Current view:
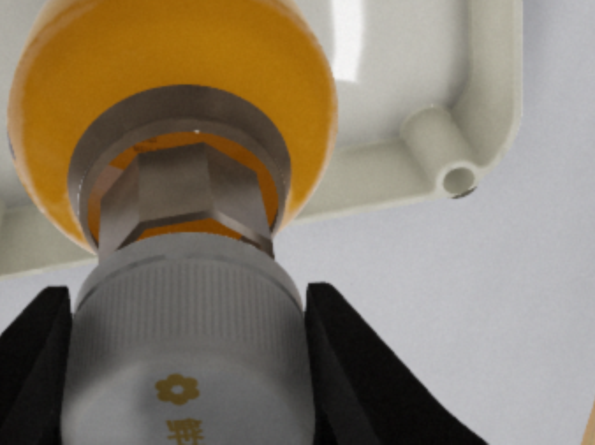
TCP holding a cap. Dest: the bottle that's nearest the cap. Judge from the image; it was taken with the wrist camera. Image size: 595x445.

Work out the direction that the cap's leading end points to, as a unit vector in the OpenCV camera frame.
[-0.02, -0.47, 0.88]
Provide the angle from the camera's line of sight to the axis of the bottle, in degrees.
43°
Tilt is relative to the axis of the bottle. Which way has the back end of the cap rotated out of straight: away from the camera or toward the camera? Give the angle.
Away from the camera, 2°
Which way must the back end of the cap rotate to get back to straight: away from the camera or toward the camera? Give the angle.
Toward the camera, 2°
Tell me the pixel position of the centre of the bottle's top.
(190, 283)
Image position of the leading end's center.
(188, 318)
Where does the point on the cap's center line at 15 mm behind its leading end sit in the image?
(188, 414)
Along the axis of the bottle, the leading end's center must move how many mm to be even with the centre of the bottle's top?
3.5 mm
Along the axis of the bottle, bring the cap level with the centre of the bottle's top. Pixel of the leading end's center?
(187, 299)
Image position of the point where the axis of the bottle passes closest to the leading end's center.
(192, 302)
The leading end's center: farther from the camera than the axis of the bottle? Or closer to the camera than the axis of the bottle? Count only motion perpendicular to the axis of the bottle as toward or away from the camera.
Farther
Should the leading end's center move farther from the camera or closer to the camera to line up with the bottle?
Closer
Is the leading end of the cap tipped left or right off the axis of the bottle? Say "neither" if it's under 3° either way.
Right
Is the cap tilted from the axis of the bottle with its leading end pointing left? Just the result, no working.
No
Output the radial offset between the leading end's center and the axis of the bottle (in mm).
2.9 mm
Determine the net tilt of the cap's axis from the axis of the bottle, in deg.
5°
